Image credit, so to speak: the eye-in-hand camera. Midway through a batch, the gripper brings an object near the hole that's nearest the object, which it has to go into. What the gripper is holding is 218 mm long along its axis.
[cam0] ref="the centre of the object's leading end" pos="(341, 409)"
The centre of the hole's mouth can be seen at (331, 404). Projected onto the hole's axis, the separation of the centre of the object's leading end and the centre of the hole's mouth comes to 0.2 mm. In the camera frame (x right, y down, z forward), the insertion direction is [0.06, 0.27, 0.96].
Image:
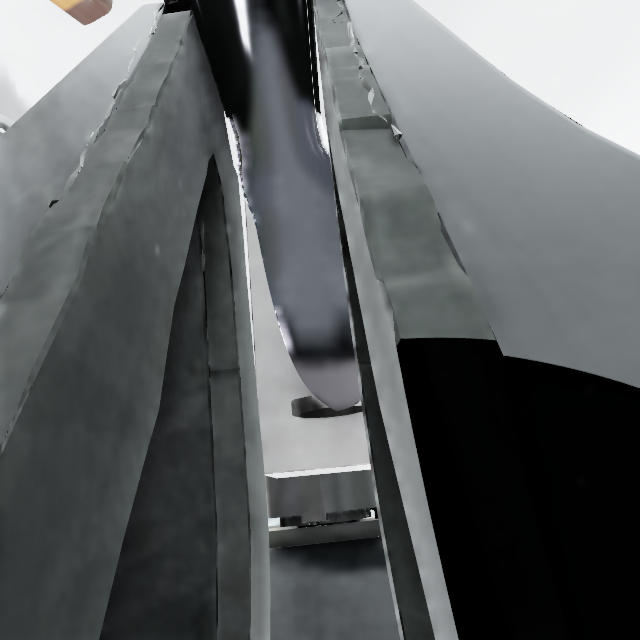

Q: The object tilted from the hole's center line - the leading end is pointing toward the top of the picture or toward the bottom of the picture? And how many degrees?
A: down, 7.7°
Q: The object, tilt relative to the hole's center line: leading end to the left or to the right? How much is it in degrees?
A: right, 0.7°
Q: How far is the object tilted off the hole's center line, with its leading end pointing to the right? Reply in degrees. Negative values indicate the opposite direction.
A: 0.7
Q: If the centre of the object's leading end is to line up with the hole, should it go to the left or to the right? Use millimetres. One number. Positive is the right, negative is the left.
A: -3
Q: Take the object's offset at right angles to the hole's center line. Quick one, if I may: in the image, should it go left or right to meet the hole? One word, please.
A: left
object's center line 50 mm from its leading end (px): (331, 339)
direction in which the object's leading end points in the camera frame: [0.07, 0.39, 0.92]
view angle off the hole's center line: 8.3°
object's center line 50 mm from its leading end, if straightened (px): (334, 373)
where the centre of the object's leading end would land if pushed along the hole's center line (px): (341, 409)
